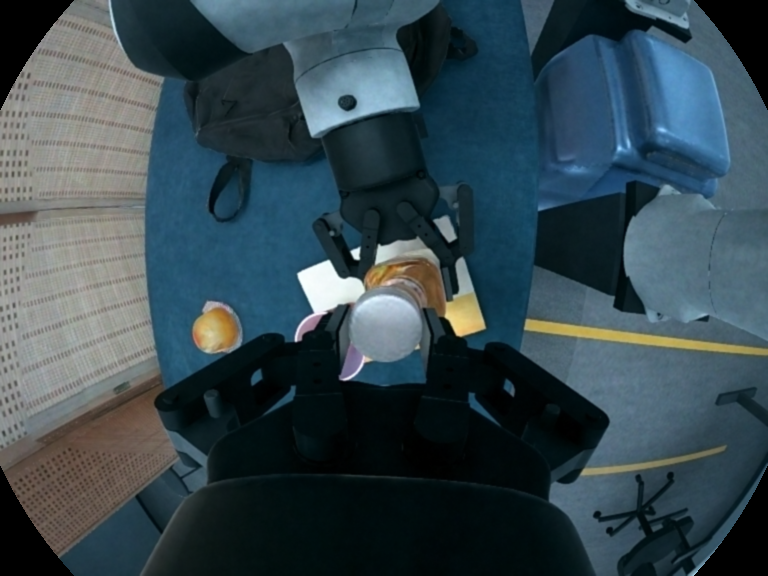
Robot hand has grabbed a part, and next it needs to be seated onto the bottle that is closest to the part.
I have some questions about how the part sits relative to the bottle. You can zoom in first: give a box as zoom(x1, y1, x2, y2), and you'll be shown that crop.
zoom(330, 250, 450, 370)
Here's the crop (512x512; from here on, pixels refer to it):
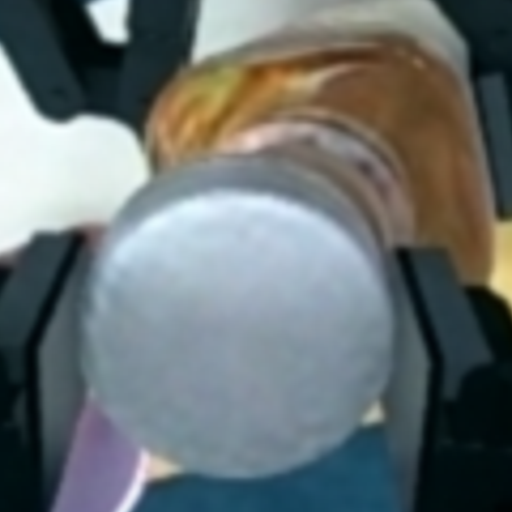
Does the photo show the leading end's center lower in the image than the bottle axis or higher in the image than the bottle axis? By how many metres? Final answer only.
0.002 m higher
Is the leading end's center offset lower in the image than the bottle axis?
No
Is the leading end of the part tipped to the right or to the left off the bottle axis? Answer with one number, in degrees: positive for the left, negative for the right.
10.8
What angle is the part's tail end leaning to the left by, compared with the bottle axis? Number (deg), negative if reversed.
-10.8
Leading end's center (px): [238, 291]
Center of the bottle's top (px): [281, 259]
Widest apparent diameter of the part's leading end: 291 px
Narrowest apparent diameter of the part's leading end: 268 px
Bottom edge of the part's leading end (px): [238, 420]
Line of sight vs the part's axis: 22.4°
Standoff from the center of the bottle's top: 0.023 m
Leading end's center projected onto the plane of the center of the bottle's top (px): [270, 248]
